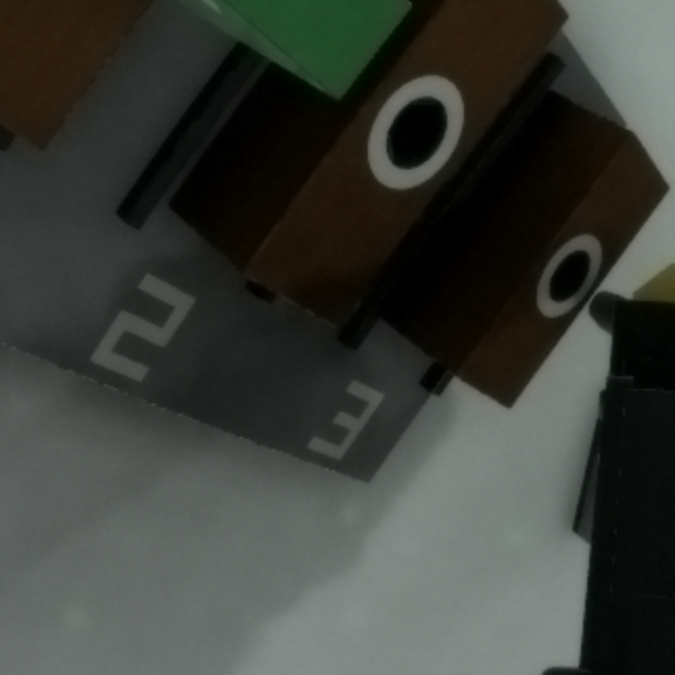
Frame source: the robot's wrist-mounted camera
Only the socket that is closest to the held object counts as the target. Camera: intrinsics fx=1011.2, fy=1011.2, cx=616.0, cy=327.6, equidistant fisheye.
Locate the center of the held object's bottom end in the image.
x=597, y=302
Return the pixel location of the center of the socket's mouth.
x=569, y=276
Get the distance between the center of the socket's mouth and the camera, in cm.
15.3 cm
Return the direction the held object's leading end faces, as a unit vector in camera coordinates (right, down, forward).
[-0.73, -0.50, 0.46]
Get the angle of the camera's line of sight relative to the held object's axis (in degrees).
61°
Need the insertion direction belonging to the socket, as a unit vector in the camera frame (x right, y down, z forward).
[-0.74, -0.49, 0.46]
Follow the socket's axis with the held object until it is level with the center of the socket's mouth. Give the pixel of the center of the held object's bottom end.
x=589, y=297
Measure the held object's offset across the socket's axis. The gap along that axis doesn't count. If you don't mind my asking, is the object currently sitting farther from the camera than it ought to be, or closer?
farther
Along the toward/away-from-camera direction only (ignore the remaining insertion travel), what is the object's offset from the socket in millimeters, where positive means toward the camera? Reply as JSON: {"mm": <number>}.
{"mm": -8.4}
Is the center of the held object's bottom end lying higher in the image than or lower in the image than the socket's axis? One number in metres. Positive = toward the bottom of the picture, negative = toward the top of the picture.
0.0010
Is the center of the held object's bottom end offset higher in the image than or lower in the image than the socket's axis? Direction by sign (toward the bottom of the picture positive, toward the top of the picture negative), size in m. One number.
0.0010
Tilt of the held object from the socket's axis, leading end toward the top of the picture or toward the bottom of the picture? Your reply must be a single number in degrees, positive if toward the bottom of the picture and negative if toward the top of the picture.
-1
